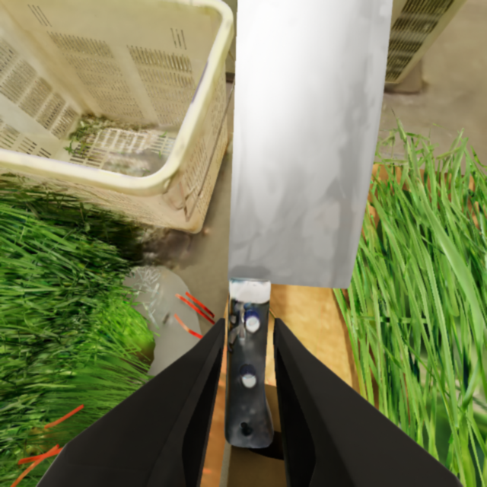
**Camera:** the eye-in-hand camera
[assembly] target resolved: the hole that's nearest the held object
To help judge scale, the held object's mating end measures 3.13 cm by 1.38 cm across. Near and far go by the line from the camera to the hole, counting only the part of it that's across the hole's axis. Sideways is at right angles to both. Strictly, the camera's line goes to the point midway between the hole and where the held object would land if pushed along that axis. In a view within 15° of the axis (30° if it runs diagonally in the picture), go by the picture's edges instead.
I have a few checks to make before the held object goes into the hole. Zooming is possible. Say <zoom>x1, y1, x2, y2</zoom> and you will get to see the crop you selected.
<zoom>160, 277, 370, 487</zoom>
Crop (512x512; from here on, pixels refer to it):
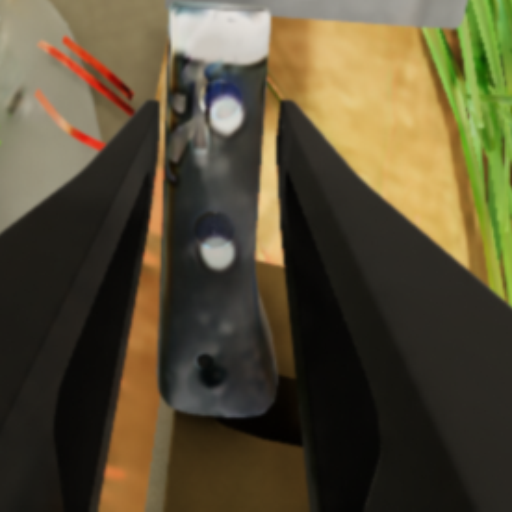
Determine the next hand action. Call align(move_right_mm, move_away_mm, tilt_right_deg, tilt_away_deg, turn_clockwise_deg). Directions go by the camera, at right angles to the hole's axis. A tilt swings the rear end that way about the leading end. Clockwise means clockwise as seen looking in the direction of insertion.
align(15.9, 7.8, 4, 0, 2)
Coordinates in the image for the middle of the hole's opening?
(272, 405)
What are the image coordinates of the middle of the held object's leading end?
(206, 397)
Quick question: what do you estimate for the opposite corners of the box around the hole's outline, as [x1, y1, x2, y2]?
[210, 363, 337, 449]
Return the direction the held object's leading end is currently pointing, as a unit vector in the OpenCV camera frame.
[-0.14, 0.98, 0.13]
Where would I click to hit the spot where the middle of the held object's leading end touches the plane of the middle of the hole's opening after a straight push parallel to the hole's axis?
(205, 402)
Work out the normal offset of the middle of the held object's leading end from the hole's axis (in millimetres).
17.7
